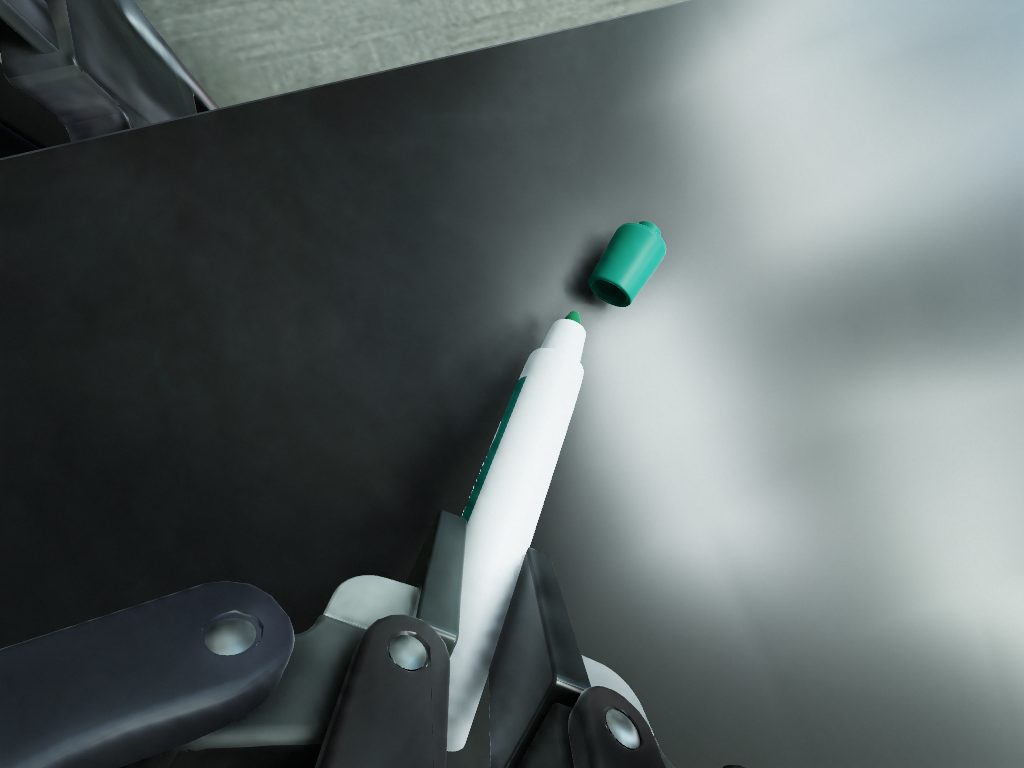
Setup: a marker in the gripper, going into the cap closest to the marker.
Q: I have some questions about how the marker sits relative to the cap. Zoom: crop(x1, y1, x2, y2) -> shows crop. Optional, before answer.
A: crop(480, 200, 710, 430)
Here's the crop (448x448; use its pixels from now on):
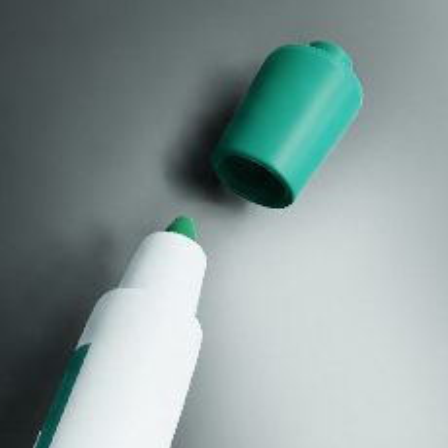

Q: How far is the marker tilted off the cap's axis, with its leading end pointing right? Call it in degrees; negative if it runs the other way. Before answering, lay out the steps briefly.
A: Leading end at (185, 221)
30 mm back along its center line: (130, 369)
If it were straight, that would be at (84, 368)
The difference has a component of 38.7 px right
At about 6.43 px/mm, that's 38.7 / 6.43 = 6.0 mm
Its rear end leans asin(6.0 / 30) = 12° that way, so its leading end points left
So: -12

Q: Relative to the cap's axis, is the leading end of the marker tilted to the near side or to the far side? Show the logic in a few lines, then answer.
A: If it were straight, the marker would be seen about 69° from end-on
It's seen about 50° from end-on
Its rear end leans 69 - 50 = 19° to the near side, so its leading end points to the far side
So: far side

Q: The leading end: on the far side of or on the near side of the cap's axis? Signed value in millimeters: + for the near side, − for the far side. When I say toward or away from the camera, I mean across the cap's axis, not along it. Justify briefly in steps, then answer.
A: Leading end at (185, 221), cap at (250, 180)
Gap along the axis ≈ 15.5 mm
Pushed straight in, it lands at (234, 150)
Its miss has a component of 16.6 px to the near side
Scale that way ≈ 2.72 px/mm
Offset = 16.6 / 2.72 = 6.1 mm
So: 6.1

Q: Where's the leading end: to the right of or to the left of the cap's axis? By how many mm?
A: 5.4 mm left

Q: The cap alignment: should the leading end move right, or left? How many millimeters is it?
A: 5.4 mm right
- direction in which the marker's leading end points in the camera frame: [0.34, -0.82, 0.46]
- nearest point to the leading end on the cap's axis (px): (203, 250)
